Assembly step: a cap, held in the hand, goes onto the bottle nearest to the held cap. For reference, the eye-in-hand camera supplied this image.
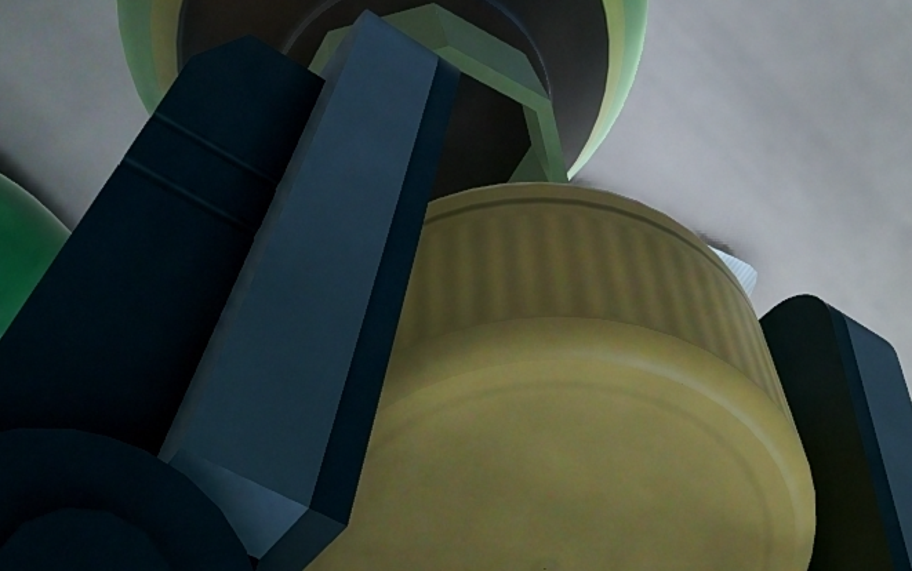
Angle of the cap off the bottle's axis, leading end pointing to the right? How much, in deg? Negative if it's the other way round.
6.3
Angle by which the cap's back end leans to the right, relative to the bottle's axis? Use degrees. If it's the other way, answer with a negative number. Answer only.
-6.3
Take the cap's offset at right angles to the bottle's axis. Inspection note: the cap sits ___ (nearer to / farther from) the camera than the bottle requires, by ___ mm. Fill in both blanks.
Farther from, 3 mm
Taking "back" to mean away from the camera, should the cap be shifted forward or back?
forward
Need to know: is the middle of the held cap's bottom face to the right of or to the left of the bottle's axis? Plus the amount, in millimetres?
Right, 3 mm
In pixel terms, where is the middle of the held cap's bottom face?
[526, 388]
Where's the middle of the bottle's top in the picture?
[429, 191]
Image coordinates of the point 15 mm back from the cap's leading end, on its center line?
[544, 550]
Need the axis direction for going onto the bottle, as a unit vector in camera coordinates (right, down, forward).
[-0.17, -0.47, 0.87]
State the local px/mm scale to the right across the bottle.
11.4
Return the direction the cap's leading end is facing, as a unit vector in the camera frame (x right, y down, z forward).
[-0.06, -0.47, 0.88]
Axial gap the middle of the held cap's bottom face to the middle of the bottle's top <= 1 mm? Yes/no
No
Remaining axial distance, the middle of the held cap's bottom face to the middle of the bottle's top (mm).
27 mm
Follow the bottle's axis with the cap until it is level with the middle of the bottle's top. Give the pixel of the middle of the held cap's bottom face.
[473, 210]
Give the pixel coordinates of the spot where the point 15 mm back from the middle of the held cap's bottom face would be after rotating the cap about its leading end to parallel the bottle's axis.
[574, 547]
